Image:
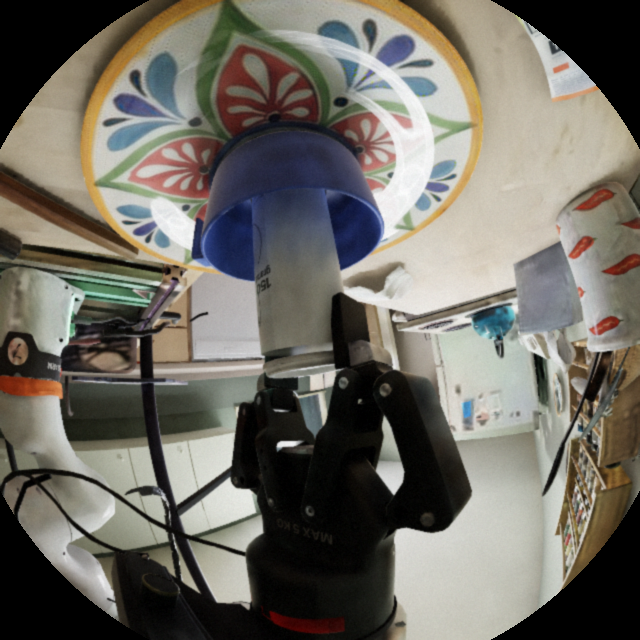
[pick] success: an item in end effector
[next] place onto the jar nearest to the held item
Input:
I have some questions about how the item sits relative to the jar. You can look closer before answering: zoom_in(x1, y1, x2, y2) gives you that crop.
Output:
zoom_in(250, 260, 410, 420)
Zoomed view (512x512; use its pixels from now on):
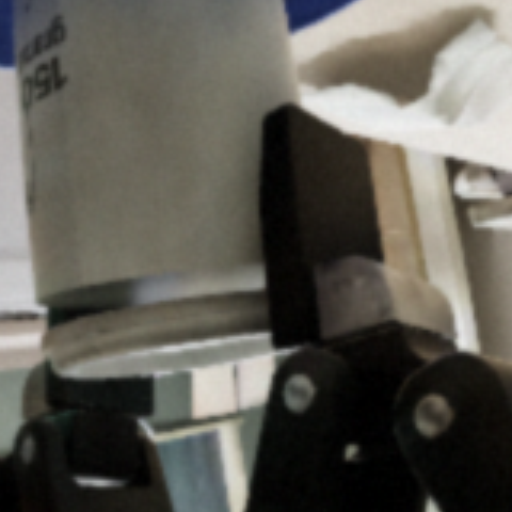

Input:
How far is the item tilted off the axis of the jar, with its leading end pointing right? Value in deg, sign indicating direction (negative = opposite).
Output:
-1

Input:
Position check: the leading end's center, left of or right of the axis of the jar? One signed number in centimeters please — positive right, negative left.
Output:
+0.1

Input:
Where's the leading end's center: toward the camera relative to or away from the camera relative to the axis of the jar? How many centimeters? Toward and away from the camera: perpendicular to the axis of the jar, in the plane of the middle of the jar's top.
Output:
Can't tell exactly from this view: probably between 0.7 cm toward and 1.6 cm away. I'd look again from closer, or from another side.

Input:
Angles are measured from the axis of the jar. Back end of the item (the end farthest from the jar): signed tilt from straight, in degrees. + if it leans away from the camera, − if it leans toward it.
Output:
-5°

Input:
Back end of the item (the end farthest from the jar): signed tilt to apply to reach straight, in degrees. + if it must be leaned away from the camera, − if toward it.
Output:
5°
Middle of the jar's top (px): (183, 289)
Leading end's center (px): (191, 321)
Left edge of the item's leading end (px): (42, 341)
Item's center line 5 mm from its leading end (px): (196, 351)
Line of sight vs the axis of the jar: 84 deg
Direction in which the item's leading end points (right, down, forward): [-0.15, -0.95, 0.29]
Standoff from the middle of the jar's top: 0.6 cm
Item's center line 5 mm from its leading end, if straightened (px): (195, 351)
